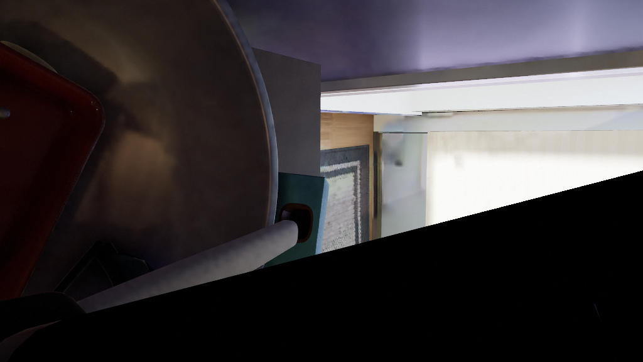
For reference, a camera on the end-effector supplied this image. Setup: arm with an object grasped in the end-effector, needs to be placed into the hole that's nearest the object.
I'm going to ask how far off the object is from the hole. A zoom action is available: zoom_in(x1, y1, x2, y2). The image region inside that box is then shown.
zoom_in(240, 180, 340, 280)
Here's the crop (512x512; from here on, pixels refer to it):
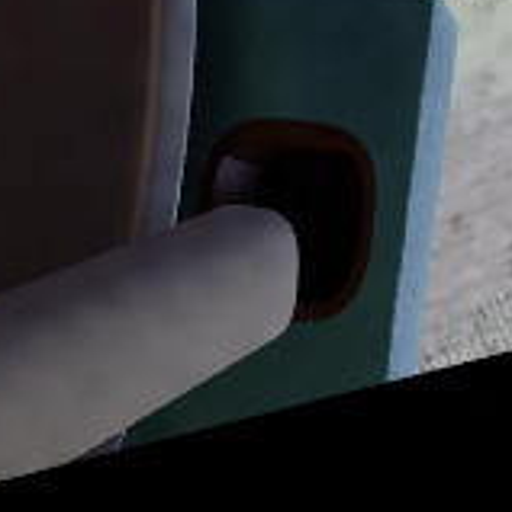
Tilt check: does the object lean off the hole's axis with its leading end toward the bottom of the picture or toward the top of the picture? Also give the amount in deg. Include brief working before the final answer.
Leading end at [252, 269]
30 mm back along its center line: [70, 353]
If it were straight, that would be at [173, 268]
The difference has a component of 85.4 px toward the bottom of the picture
At about 14.95 px/mm, that's 85.4 / 14.95 = 5.7 mm
Its back end leans asin(5.7 / 30) = 11° that way, so its leading end points toward the top of the picture
Answer: 11° up
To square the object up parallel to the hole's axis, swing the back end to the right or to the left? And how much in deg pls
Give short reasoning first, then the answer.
Leading end at [252, 269]
30 mm back along its center line: [70, 353]
If it were straight, that would be at [173, 268]
The difference has a component of 106.2 px to the left
At about 14.58 px/mm, that's 106.2 / 14.58 = 7.3 mm
Its back end leans asin(7.3 / 30) = 14° that way, so its leading end points to the right
Answer: 14° right
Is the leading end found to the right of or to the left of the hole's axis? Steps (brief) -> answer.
Leading end at [252, 269], hole at [285, 218]
Gap along the axis ≈ 30.5 mm
Pushed straight in, it lands at [308, 270]
Its miss has a component of 23.1 px to the right
Scale that way ≈ 10.07 px/mm
Offset = 23.1 / 10.07 = 2.3 mm
Answer: Right
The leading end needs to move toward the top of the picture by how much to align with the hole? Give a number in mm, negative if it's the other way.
5.1
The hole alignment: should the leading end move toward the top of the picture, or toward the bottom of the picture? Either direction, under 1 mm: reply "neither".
Up
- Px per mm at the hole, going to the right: 10.0
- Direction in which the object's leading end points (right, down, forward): [0.33, -0.06, 0.94]
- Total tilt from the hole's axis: 18°
